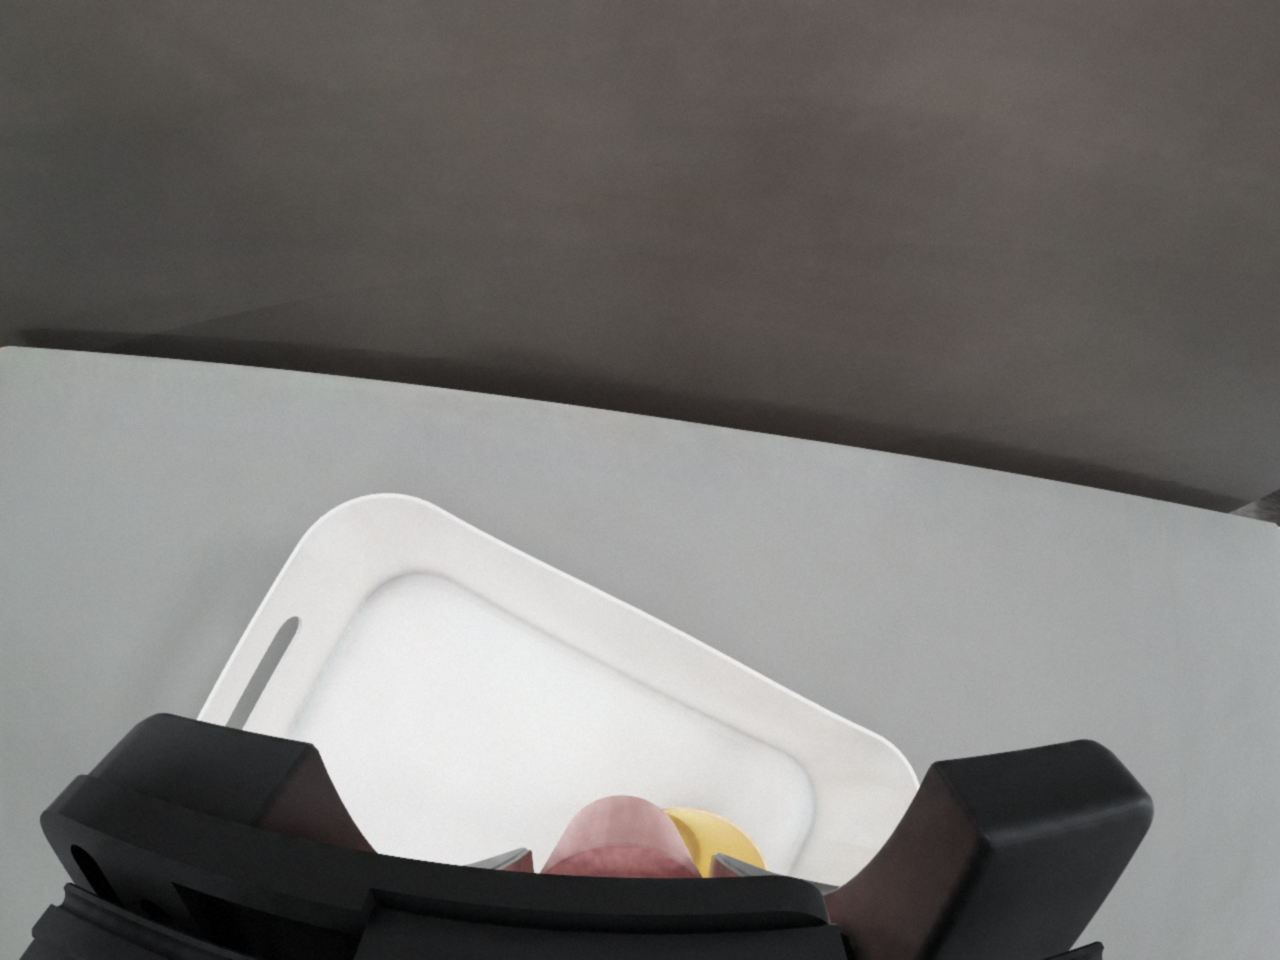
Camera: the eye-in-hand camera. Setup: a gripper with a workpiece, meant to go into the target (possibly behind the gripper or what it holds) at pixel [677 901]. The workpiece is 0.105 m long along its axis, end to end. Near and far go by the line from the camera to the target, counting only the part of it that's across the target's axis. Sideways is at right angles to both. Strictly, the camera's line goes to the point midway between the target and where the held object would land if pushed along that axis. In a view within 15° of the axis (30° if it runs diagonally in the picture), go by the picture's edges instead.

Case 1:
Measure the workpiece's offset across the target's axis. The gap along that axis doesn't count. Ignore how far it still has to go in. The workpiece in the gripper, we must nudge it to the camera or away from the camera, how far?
Away from the camera, 31 mm.
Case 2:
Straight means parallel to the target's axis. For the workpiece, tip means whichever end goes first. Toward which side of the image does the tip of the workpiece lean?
Right
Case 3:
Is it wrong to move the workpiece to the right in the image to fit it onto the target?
No
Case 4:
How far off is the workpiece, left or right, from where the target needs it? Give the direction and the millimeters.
6 mm left
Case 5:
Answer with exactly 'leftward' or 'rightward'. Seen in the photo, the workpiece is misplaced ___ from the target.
leftward
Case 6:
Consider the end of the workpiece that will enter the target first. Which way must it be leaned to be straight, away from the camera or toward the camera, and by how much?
Toward the camera, 5°
